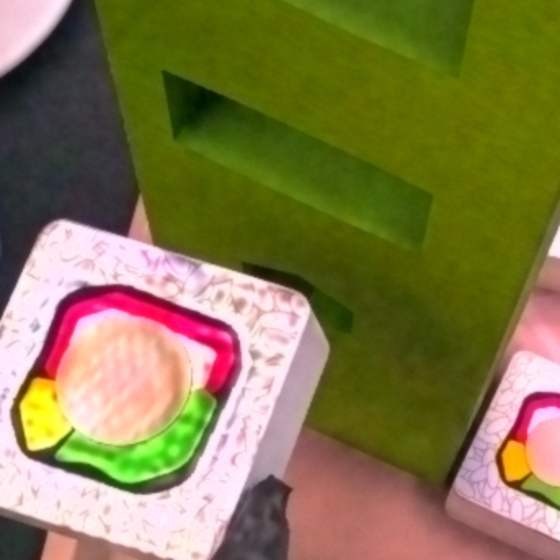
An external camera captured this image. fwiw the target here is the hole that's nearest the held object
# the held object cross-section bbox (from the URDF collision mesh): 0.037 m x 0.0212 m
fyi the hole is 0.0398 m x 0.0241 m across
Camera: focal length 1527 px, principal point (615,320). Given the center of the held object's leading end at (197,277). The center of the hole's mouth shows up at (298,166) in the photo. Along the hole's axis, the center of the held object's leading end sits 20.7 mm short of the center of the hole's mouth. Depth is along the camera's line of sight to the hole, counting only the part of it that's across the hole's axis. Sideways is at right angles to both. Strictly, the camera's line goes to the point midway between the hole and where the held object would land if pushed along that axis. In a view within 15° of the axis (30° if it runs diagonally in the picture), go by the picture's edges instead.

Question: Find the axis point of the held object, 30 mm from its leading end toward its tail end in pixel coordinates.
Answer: (112,485)
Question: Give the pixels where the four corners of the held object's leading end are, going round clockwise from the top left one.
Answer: (50,213), (312,294), (332,336), (93,261)
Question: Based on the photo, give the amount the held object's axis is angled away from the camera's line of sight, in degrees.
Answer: 77.3°
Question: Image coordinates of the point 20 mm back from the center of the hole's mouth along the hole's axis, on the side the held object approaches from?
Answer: (231,286)
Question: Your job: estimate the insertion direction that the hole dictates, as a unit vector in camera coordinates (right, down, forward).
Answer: [0.37, -0.85, 0.37]
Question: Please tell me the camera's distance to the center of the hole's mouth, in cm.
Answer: 22.1 cm
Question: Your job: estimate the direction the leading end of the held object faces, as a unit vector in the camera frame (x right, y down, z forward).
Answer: [0.29, -0.91, 0.28]
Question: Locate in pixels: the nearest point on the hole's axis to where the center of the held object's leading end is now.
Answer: (229,290)
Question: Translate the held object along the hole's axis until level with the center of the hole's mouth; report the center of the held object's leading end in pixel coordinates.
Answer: (267,153)
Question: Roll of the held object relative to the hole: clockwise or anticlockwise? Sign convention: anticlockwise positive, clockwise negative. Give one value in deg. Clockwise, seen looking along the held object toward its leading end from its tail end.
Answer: 7.1
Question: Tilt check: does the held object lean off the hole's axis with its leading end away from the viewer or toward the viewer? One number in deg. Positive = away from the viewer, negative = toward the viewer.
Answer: -3.6
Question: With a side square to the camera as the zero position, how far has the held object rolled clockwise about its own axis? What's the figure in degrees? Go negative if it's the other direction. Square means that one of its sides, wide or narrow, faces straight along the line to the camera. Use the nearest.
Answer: -17.7
